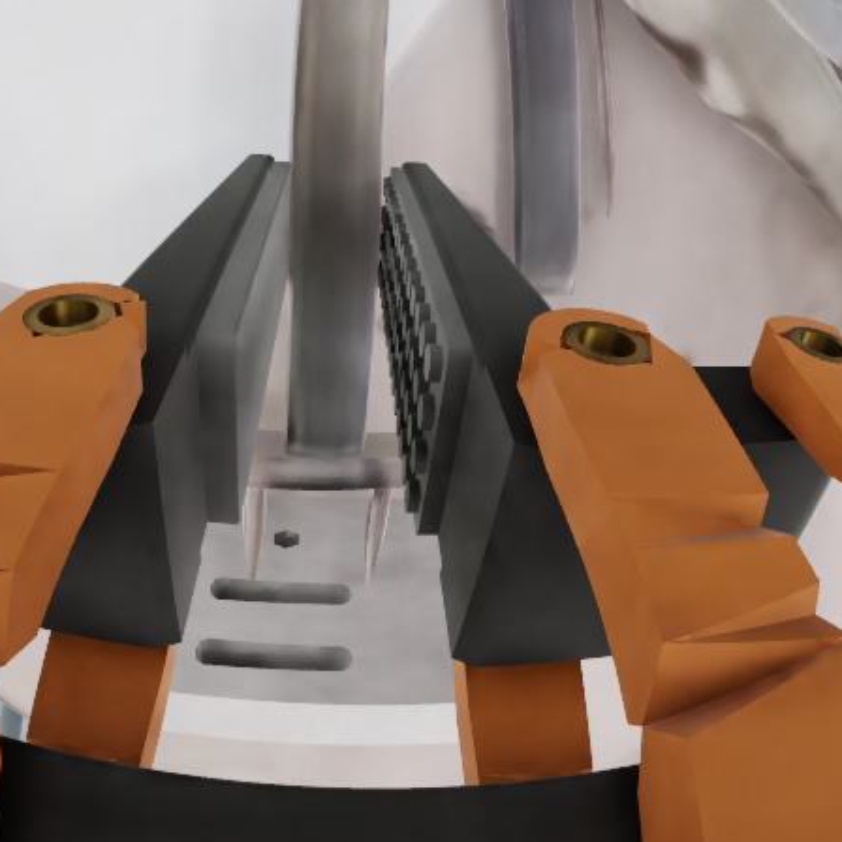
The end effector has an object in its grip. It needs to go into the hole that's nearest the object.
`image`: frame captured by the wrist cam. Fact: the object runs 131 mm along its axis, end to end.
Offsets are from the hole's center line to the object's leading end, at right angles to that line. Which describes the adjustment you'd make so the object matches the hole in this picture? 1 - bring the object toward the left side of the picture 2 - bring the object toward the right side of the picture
1

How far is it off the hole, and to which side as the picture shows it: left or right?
6.1 mm to the right

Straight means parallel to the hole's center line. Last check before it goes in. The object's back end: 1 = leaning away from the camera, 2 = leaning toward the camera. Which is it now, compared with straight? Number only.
1

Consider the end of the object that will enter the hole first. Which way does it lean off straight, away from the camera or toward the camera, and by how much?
Toward the camera, 4°

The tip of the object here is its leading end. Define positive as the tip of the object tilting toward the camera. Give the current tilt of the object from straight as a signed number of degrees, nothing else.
4
